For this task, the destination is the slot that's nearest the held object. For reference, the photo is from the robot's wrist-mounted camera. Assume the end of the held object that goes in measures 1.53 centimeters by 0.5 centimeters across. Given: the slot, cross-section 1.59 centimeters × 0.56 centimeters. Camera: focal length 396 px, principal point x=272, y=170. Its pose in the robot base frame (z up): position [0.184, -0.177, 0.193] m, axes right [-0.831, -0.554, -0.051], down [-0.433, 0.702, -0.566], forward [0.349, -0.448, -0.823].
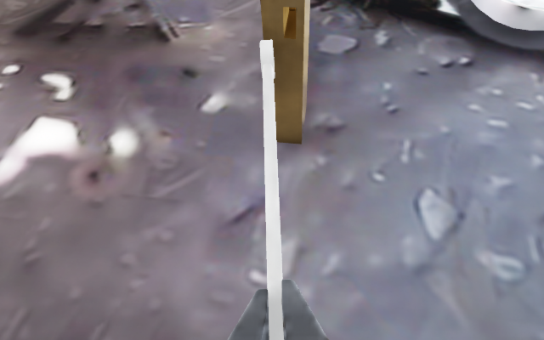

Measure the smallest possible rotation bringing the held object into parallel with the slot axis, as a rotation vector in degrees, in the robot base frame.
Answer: [0, 0, -10]
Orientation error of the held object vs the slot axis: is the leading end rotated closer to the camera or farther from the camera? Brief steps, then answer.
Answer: If it were straight, the held object would be seen about 40° from end-on
It's seen about 39° from end-on
Its tail end leans 40 - 39 = 1° closer to the camera, so its leading end points farther from the camera
Answer: Farther
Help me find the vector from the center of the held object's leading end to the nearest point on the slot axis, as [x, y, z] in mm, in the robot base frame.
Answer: [-6.9, -3.3, 0.4]
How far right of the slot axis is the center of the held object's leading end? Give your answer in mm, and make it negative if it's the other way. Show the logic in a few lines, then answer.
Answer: Leading end at x=267, y=47, slot at x=289, y=23
Gap along the axis ≈ 16.5 mm
Pushed straight in, it lands at x=272, y=23
Its miss has a component of 16.8 px left
Scale that way ≈ 2.27 px/mm
Offset = 16.8 / 2.27 = 7.4 mm
Answer: -7.4
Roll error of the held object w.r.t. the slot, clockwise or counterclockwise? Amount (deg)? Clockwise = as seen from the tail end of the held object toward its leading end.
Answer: 1 degree counterclockwise
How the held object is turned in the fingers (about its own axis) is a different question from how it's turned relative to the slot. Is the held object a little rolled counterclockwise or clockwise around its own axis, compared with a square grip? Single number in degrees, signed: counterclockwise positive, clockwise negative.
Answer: 1
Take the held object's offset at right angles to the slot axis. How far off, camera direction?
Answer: 1.9 mm too far from the camera.
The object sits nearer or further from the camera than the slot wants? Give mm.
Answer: Further, 1.9 mm.
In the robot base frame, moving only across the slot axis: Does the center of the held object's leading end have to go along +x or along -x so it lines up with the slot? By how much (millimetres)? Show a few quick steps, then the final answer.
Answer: Move right ≈ 7.4 mm, along [-0.88, -0.42, -0.21]
Move farther from the camera ≈ -1.9 mm, along [0.19, 0.09, -0.98]
x: 7.4 × -0.88 + -1.9 × 0.19 = -6.9 mm
Answer: 6.9 mm -x
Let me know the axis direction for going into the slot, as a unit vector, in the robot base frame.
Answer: [0.43, -0.90, 0.00]
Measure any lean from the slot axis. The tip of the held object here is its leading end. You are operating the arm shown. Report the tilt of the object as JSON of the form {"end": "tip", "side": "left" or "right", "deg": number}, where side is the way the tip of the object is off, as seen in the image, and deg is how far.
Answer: {"end": "tip", "side": "left", "deg": 10}
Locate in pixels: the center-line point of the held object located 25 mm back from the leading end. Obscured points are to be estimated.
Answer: x=268, y=90
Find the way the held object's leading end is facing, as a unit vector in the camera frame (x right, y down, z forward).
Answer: [-0.03, -0.83, 0.56]
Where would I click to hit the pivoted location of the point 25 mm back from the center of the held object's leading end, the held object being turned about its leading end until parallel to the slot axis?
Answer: x=257, y=89
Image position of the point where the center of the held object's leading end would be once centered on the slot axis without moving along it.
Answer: x=285, y=47
